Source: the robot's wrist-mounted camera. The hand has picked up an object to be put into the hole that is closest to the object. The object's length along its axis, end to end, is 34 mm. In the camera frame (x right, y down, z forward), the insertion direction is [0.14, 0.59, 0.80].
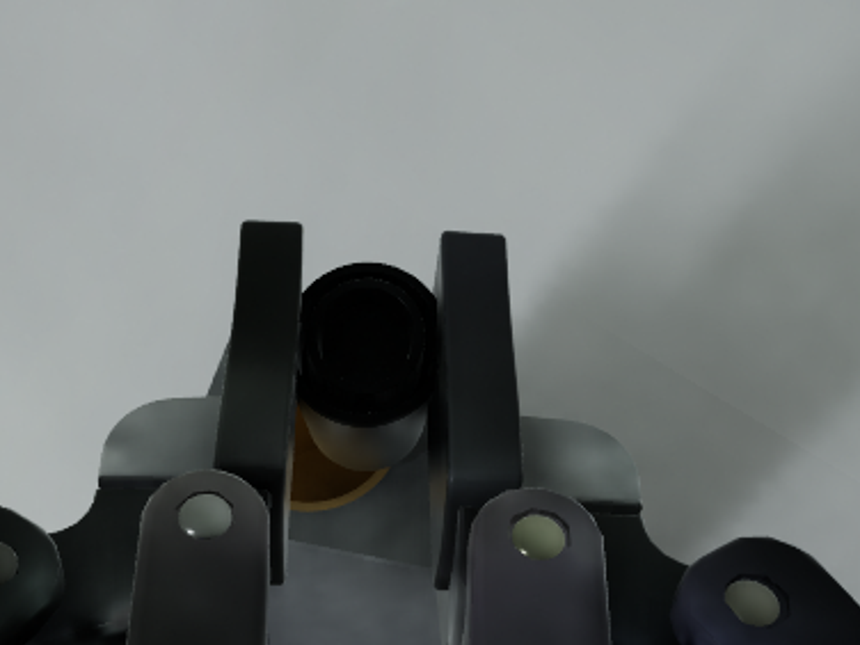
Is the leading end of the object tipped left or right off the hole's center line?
left
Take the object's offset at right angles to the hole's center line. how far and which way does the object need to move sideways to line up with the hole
7.5 mm left
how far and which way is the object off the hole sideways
7.5 mm right
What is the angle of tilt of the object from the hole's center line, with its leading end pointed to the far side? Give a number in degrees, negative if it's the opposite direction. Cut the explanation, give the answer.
20
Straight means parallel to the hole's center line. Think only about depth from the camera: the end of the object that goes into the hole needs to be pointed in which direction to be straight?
Toward the camera
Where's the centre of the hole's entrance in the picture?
[315, 433]
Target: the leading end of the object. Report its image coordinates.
[366, 413]
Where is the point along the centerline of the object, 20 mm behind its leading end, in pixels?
[366, 370]
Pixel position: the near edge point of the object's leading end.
[376, 471]
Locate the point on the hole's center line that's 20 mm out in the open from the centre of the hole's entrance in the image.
[295, 347]
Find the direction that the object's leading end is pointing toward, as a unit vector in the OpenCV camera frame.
[0.06, 0.29, 0.96]
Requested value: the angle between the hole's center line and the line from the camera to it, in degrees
35
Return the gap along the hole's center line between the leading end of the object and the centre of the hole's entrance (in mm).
3.5
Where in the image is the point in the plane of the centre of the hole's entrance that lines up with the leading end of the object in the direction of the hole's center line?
[368, 427]
